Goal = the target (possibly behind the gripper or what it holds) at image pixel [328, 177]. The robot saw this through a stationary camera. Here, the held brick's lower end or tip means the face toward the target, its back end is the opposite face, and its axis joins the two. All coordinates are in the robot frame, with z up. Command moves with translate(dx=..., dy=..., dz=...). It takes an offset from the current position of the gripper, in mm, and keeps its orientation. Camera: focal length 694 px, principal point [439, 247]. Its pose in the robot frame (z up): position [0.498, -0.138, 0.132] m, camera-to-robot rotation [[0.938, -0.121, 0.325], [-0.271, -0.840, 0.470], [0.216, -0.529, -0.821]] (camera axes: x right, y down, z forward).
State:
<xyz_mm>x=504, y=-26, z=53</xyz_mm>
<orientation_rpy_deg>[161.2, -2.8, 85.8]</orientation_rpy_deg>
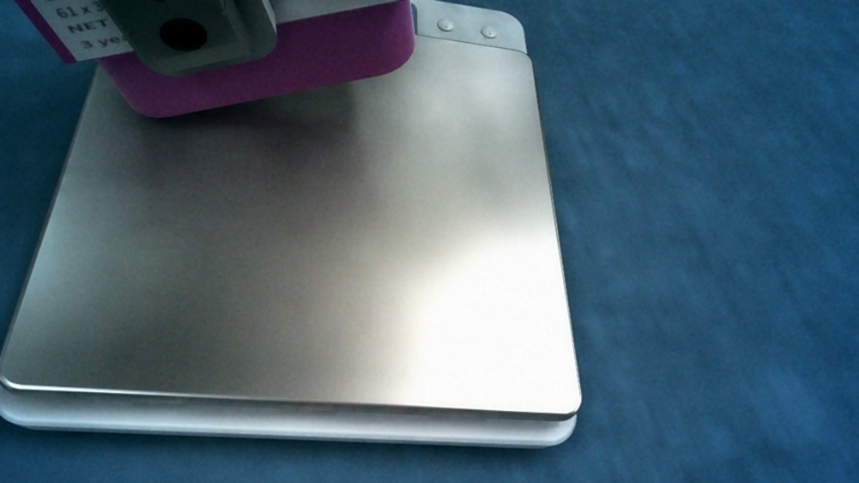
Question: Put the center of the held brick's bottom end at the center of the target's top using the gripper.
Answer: translate(dx=8, dy=-26, dz=-12)
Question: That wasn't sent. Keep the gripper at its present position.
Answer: translate(dx=0, dy=0, dz=0)
